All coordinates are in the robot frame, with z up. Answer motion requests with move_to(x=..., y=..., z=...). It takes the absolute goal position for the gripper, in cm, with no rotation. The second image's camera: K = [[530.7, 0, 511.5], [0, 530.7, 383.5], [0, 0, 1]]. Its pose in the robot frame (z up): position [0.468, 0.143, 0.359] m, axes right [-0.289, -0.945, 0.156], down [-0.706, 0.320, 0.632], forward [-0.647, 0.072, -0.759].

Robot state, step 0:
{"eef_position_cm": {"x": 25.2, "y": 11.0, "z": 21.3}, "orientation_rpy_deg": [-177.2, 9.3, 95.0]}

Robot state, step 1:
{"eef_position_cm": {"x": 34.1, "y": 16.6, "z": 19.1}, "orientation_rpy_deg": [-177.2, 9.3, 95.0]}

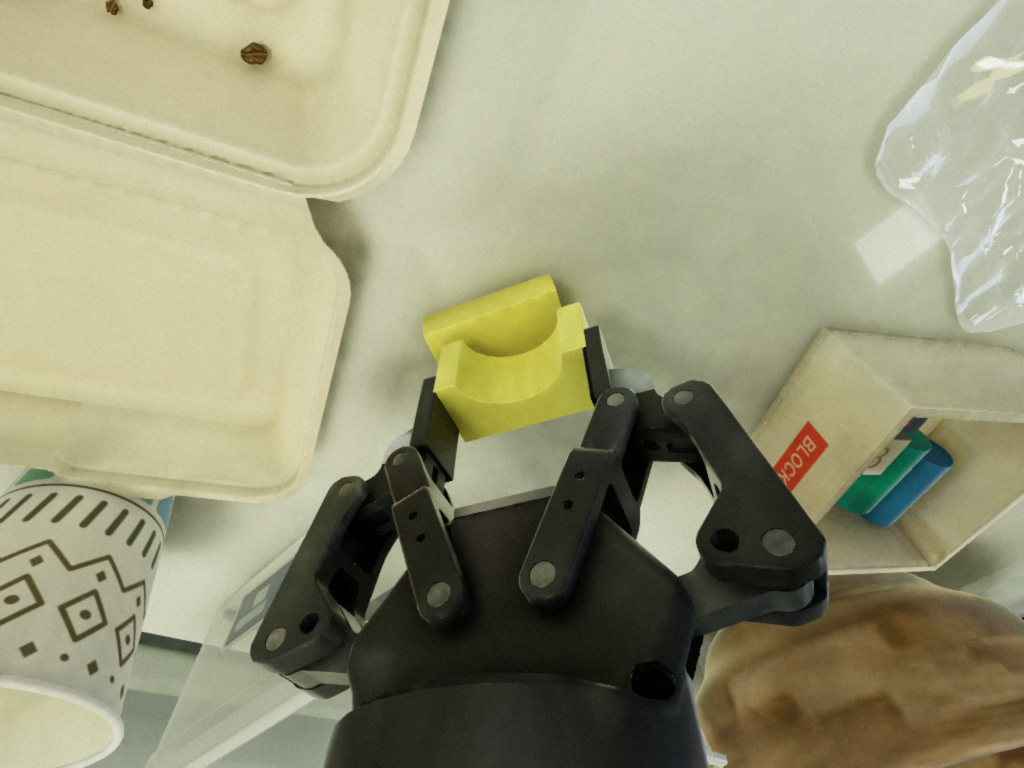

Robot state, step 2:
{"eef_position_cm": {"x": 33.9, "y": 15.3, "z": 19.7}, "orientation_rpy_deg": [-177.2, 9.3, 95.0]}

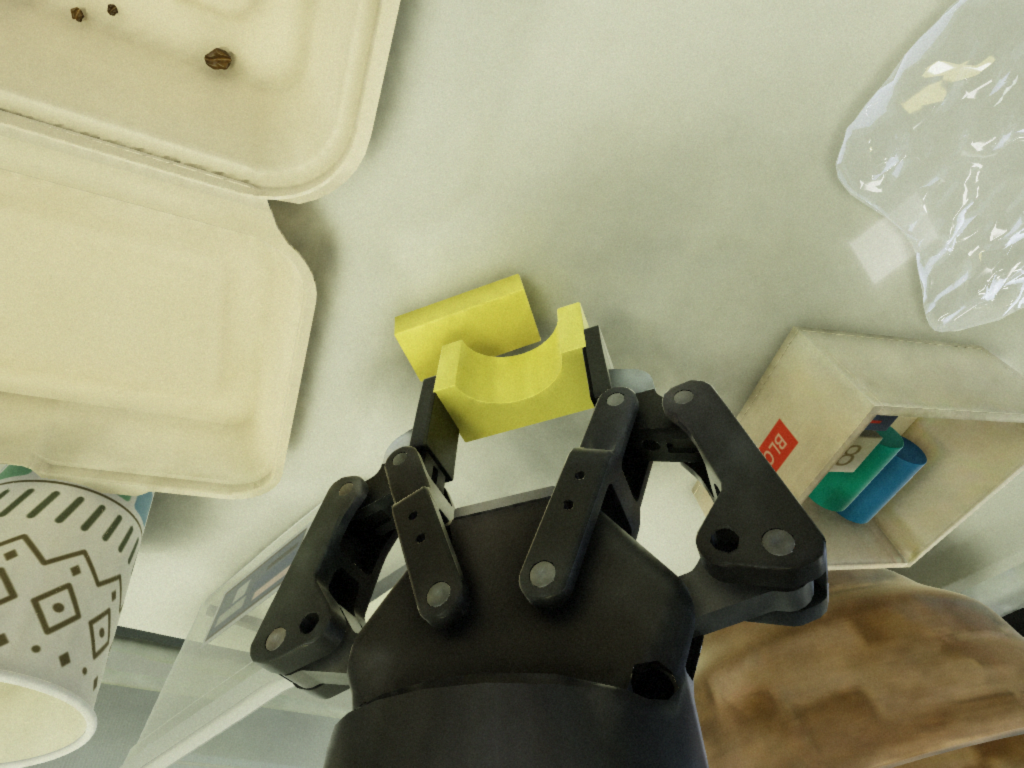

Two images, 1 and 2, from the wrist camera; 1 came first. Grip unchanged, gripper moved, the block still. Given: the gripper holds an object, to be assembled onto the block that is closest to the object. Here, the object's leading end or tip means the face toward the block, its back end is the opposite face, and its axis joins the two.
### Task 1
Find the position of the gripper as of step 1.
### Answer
{"x": 34.1, "y": 16.6, "z": 19.1}
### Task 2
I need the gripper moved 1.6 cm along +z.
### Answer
move_to(x=33.9, y=15.3, z=21.3)
